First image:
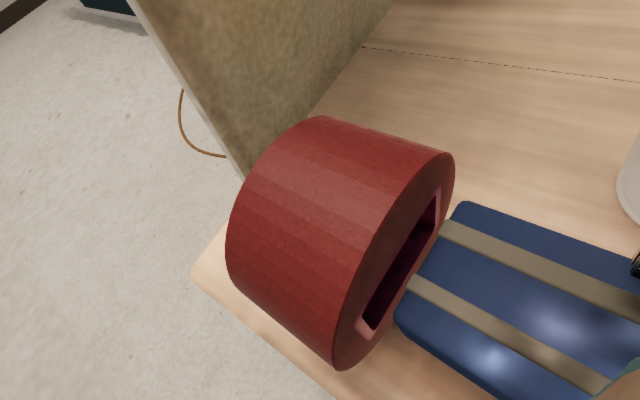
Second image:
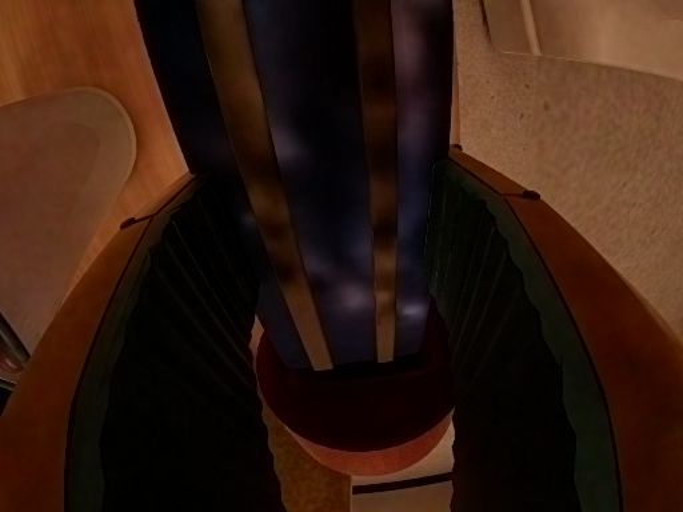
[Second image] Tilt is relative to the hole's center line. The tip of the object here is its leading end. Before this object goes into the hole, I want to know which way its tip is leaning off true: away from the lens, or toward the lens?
Away from the lens
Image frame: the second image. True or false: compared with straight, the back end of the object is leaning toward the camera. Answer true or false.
true
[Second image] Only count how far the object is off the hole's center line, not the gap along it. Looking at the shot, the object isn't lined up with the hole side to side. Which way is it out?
Left
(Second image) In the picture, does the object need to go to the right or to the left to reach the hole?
It needs to go to the right.
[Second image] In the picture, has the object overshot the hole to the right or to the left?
It has overshot to the left.
